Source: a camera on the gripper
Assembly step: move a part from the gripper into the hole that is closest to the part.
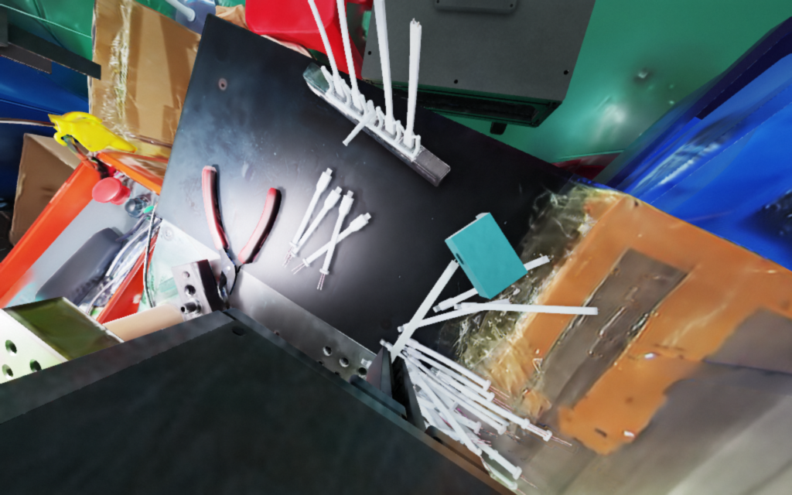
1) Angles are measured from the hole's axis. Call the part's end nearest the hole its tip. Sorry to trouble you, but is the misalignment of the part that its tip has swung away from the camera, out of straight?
No
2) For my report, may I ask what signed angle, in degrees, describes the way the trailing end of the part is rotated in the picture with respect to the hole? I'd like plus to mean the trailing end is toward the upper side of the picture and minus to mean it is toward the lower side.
-22°
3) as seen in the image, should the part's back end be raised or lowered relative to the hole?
it should be raised.
